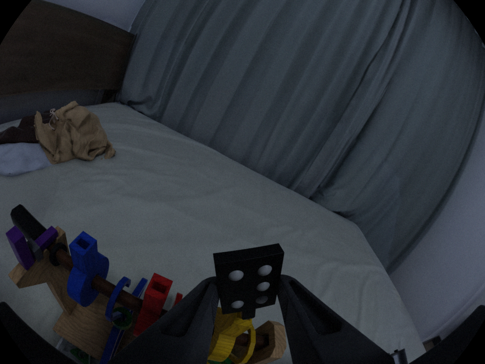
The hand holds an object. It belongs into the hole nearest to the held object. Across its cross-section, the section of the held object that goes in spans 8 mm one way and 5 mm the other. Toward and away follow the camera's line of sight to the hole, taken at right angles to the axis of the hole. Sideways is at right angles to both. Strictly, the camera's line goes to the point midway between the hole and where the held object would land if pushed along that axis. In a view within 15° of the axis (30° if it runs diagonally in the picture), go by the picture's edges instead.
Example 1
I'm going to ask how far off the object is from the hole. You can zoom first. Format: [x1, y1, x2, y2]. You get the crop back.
[190, 264, 290, 364]
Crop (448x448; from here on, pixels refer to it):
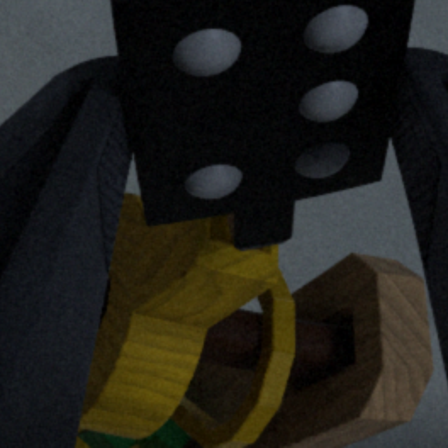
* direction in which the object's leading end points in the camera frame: [0.01, 0.93, 0.36]

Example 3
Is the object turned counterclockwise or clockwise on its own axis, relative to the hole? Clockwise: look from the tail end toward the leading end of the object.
counterclockwise
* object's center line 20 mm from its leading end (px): (261, 165)
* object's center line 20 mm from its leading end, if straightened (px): (334, 177)

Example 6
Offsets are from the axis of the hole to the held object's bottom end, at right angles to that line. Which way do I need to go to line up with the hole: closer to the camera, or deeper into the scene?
Deeper into the scene.

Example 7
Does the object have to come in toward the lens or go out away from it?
out
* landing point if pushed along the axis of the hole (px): (215, 272)

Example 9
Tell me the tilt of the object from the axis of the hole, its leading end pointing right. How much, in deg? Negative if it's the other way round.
+21

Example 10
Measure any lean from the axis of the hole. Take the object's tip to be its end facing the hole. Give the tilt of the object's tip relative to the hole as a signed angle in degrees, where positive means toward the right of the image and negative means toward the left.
+21°

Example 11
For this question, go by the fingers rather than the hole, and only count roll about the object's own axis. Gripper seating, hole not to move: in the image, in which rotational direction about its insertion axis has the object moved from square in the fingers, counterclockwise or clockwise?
Counterclockwise

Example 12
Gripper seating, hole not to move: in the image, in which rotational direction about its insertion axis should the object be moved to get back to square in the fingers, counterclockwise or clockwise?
Clockwise
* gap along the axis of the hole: 14.0 mm
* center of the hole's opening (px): (239, 226)
